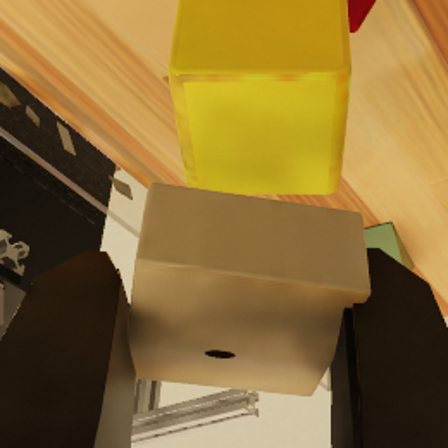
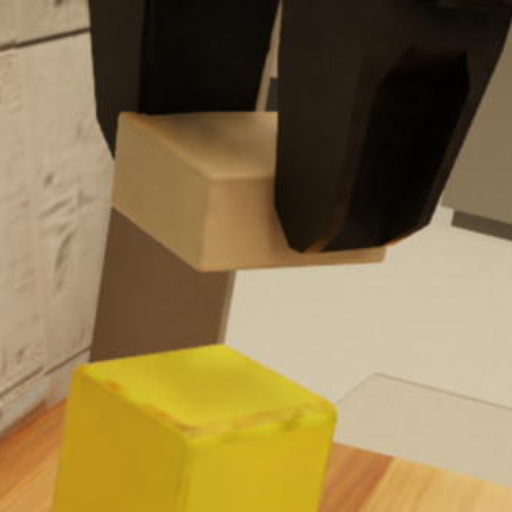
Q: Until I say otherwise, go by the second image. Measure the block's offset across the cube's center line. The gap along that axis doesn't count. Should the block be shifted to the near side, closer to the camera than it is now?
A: No
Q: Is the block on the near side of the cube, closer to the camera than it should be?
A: Yes
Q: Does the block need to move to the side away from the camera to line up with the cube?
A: Yes
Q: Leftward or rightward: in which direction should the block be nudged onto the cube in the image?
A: Leftward
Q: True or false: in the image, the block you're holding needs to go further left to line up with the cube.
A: True
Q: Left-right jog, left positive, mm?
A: 2 mm
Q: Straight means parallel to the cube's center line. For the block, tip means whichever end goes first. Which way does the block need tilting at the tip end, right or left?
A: Left
